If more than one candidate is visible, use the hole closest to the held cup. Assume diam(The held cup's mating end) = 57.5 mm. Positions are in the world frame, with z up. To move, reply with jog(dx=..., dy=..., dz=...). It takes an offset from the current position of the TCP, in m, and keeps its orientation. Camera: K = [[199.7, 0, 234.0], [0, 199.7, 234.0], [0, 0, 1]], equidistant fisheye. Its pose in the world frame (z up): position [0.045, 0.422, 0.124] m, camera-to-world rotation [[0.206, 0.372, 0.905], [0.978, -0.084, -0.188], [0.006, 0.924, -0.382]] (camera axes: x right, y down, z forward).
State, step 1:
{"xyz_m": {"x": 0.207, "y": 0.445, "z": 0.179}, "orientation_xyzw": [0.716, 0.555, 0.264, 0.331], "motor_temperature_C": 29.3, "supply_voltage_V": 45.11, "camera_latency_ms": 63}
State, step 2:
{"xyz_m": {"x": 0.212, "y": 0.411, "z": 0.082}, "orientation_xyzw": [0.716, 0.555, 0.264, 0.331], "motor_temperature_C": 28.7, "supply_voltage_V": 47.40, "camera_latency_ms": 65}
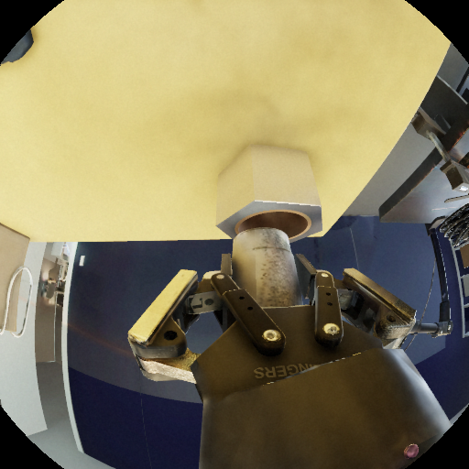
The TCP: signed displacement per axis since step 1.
{"x": 0.005, "y": -0.034, "z": -0.097}

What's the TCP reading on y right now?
0.411
